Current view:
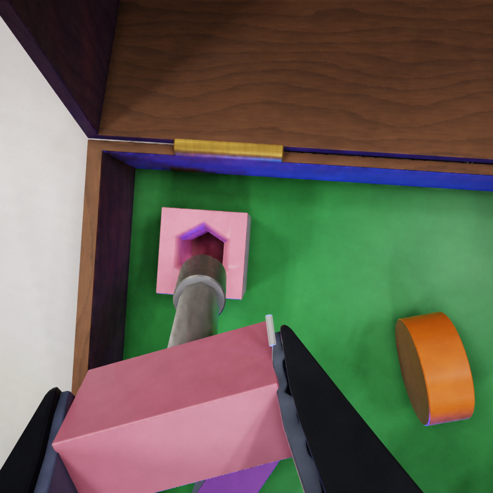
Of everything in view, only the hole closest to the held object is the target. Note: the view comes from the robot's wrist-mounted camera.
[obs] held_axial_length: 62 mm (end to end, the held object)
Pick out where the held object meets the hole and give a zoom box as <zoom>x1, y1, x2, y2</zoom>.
<zoom>110, 190, 320, 400</zoom>
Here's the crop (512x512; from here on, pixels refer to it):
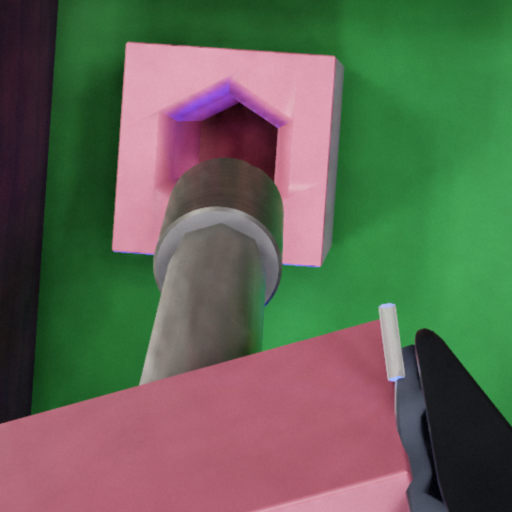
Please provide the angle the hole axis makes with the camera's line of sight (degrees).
7.7°
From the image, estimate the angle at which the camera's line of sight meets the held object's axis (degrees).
21.3°
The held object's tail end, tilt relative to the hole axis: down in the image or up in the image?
down
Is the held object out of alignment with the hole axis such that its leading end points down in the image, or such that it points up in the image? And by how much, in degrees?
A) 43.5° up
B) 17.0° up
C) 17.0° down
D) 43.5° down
B
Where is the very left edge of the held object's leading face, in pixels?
(168, 212)
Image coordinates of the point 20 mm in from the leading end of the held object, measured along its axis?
(213, 296)
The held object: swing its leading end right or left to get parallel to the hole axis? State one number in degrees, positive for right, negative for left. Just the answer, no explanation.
4.1
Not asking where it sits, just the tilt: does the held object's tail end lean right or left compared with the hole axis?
right
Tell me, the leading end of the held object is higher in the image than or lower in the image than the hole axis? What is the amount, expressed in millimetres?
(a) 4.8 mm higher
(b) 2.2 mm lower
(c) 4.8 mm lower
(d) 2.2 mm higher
c
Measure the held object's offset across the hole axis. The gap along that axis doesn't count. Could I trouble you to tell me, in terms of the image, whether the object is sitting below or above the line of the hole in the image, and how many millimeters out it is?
Below, 4.8 mm
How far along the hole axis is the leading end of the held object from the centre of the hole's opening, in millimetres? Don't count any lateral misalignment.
Unclear when looking along the axis: roughly 21 to 38 mm. A side view would help.
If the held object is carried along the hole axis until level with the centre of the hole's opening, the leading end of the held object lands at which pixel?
(258, 193)
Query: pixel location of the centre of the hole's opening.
(223, 154)
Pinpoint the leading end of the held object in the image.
(225, 211)
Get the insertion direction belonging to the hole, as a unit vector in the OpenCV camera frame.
[0.05, -0.01, 1.00]
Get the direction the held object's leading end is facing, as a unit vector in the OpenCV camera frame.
[-0.03, -0.30, 0.95]
